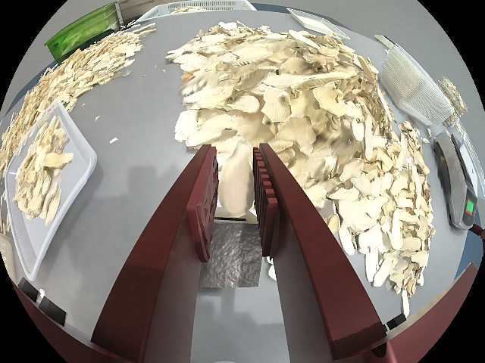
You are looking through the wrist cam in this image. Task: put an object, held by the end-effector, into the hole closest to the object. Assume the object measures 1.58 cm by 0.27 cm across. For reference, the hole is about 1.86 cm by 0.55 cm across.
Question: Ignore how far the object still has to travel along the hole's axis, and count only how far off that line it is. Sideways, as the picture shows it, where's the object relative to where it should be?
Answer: Too far right
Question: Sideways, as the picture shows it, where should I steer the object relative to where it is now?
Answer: Further left
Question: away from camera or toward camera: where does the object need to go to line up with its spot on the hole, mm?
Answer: away from camera, 5.8 mm
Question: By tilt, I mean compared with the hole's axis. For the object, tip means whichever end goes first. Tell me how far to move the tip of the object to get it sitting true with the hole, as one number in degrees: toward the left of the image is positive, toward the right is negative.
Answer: -2°
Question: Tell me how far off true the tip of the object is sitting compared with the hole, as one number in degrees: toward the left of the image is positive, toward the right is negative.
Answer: 2°
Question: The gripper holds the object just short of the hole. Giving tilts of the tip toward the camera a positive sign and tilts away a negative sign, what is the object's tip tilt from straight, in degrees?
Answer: +13°
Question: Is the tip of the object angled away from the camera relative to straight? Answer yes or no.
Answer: no
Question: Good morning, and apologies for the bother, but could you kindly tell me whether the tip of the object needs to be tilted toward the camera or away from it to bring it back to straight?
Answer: Away
